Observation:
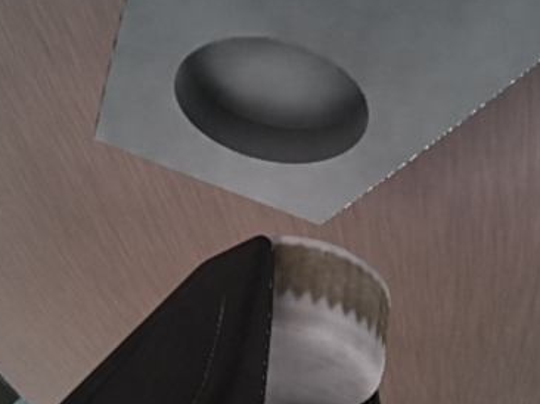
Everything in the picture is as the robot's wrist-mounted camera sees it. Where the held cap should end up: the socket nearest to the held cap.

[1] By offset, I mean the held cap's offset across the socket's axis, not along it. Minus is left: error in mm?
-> 11.9 mm

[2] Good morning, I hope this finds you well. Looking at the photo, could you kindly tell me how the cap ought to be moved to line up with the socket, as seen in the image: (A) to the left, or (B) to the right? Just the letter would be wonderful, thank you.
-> A

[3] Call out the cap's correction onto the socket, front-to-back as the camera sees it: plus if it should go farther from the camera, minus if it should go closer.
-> -7.2 mm

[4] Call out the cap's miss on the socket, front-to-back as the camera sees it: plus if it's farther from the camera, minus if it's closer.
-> +7.2 mm

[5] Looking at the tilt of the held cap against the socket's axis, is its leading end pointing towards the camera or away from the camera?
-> Away

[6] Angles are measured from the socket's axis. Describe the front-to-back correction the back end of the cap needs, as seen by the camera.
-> Leaning away from the camera

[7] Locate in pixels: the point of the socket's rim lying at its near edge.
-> (277, 39)

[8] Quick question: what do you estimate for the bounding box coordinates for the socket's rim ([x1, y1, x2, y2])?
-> [174, 36, 368, 163]

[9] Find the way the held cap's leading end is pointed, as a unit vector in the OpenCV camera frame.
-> [0.23, -0.67, 0.70]

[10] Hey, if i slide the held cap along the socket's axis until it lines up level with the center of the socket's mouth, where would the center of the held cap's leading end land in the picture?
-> (327, 144)

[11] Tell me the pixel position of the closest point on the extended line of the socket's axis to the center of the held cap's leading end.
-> (229, 266)
